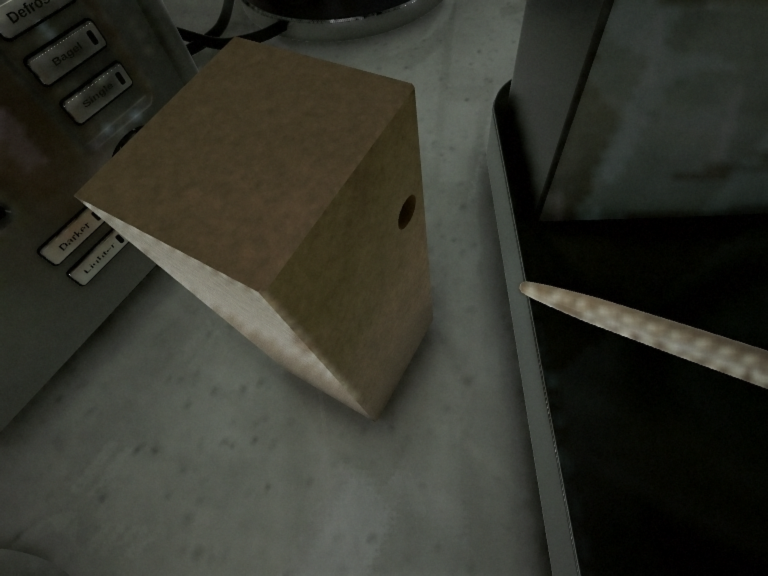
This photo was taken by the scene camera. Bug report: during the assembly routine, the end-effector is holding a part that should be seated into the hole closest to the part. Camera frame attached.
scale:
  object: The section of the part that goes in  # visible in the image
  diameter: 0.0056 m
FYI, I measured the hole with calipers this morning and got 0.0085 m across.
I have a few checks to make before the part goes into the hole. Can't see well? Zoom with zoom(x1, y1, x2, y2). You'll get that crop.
zoom(280, 30, 630, 380)
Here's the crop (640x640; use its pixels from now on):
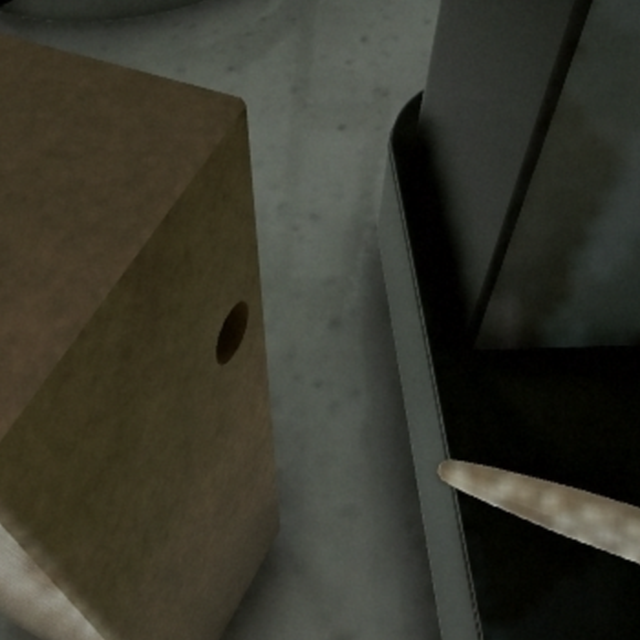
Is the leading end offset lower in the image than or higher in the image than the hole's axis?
lower
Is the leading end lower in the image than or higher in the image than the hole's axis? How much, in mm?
lower, 6.0 mm
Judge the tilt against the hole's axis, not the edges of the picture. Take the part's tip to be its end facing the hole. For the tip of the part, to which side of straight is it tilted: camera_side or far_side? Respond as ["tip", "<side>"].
["tip", "far_side"]
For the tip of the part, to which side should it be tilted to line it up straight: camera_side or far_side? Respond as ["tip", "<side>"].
["tip", "camera_side"]
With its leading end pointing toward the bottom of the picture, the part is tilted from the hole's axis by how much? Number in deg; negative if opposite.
+4
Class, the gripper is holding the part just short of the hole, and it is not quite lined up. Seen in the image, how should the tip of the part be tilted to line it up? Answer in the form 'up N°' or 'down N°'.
up 4°
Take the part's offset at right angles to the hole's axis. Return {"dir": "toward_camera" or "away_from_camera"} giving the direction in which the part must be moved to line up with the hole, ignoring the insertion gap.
{"dir": "toward_camera"}
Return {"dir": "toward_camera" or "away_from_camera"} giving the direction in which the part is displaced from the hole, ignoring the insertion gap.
{"dir": "away_from_camera"}
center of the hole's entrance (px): (232, 333)
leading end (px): (441, 467)
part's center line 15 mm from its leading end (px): (568, 511)
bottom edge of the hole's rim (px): (220, 365)
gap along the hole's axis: 30.0 mm
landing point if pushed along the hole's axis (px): (222, 379)
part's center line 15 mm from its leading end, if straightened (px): (568, 519)
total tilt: 19 deg
